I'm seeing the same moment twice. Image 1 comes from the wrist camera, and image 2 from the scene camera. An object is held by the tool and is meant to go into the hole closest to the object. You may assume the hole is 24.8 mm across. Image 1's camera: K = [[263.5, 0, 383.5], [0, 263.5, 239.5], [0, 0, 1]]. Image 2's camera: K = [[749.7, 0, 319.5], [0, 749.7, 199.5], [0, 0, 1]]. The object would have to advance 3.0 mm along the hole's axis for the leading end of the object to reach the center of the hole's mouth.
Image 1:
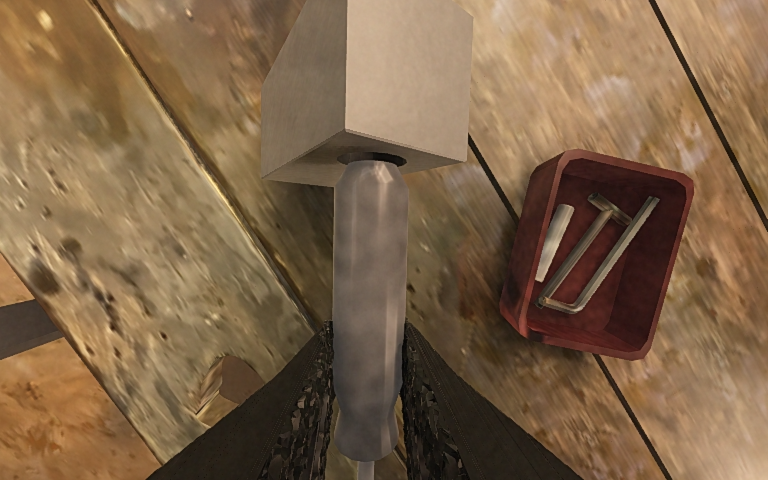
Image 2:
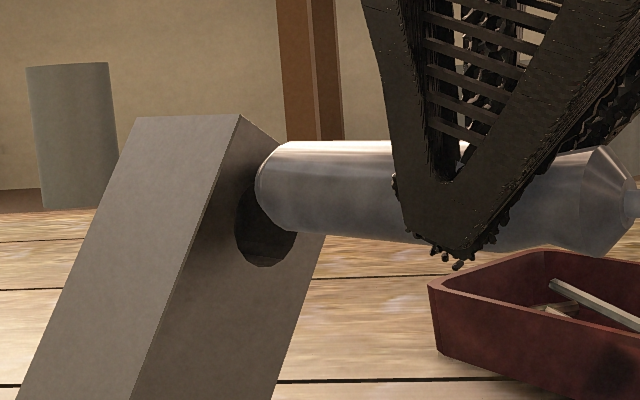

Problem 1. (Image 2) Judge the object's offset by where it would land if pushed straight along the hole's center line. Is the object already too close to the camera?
Yes
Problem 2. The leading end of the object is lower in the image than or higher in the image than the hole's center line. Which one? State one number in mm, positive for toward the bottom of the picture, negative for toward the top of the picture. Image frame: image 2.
-10.3
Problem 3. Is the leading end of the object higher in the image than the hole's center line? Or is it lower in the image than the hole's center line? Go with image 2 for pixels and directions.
Higher
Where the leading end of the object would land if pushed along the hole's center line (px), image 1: (372, 153)
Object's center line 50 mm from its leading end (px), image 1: (369, 317)
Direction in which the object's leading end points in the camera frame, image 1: [0.02, -1.00, -0.06]
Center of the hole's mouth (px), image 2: (267, 222)
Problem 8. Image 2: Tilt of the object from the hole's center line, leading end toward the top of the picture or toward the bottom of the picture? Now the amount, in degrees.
0°
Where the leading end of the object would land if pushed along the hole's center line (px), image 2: (265, 184)
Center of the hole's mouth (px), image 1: (372, 161)
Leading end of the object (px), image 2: (273, 185)
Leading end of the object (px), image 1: (372, 163)
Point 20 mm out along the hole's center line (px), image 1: (370, 217)
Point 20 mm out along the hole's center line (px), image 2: (321, 228)
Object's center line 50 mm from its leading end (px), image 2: (427, 192)
